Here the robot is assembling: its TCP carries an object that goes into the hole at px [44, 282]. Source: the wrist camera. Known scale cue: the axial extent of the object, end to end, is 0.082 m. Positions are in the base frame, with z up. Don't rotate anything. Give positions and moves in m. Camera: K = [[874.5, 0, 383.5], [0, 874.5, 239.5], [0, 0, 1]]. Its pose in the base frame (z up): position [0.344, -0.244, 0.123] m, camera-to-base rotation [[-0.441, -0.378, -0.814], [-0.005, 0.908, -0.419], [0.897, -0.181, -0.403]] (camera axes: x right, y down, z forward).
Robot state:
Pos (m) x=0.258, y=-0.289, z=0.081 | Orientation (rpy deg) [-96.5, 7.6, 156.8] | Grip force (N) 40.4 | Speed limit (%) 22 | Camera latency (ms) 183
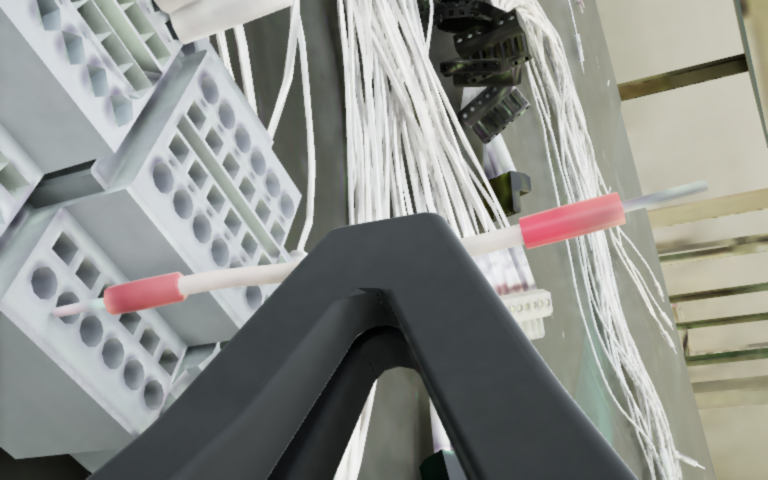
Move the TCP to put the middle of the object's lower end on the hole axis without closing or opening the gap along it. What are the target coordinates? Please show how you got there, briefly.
Now at x=0.258, y=-0.289, z=0.081
Move by x=0.002, y=-0.004, z=0.000
x: 0.258 + 0.002 = 0.260
y: -0.289 - 0.004 = -0.293
z: 0.081 + 0.000 = 0.081
So: x=0.260, y=-0.293, z=0.081
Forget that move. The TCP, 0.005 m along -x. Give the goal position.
x=0.253, y=-0.289, z=0.081
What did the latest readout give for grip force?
40.4 N
